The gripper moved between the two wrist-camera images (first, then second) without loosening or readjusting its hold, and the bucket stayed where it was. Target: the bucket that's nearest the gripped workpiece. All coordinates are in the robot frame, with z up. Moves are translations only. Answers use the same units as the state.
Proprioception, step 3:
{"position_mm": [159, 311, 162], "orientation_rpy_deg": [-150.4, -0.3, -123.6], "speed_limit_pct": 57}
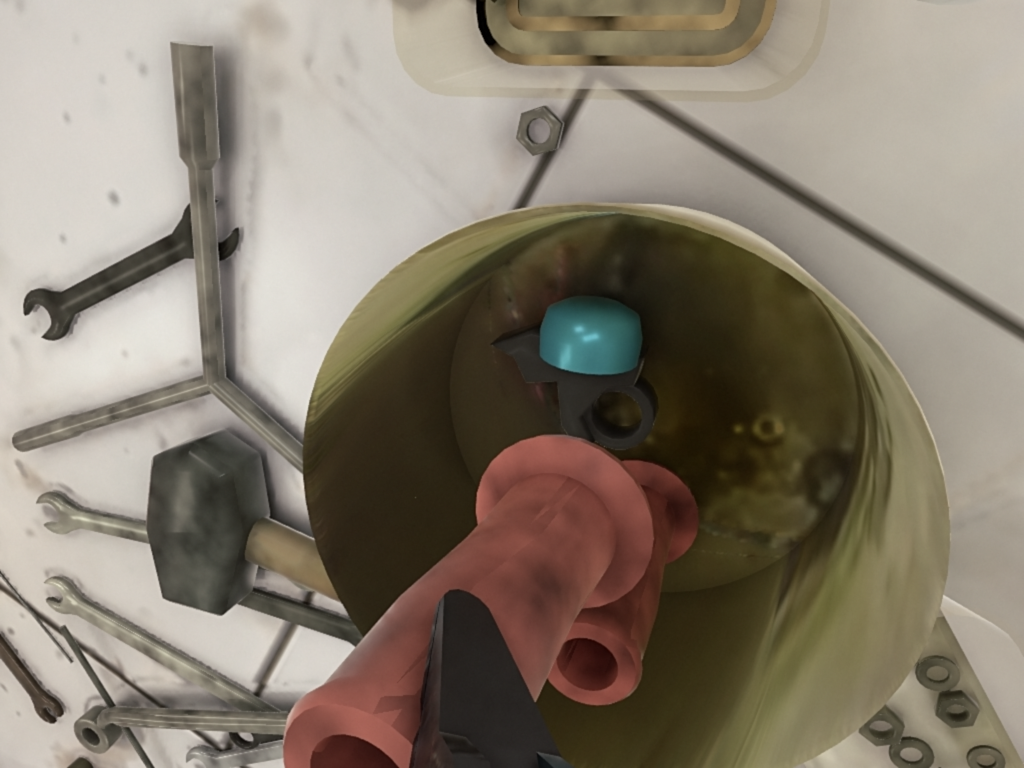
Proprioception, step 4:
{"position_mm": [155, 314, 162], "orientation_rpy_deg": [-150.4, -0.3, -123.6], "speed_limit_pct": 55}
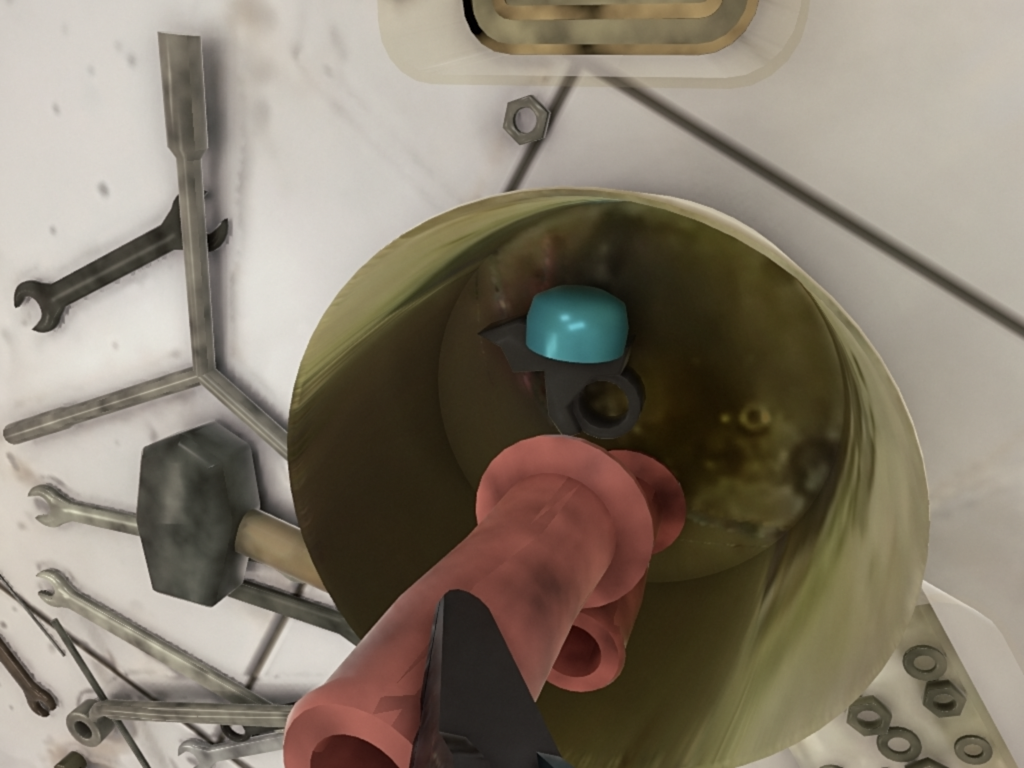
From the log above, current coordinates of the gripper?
[155, 314, 162]
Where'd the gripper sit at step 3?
[159, 311, 162]
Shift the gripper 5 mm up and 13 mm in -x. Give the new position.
[142, 314, 167]
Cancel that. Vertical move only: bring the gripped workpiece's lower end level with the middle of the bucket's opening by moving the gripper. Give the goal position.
[155, 314, 148]
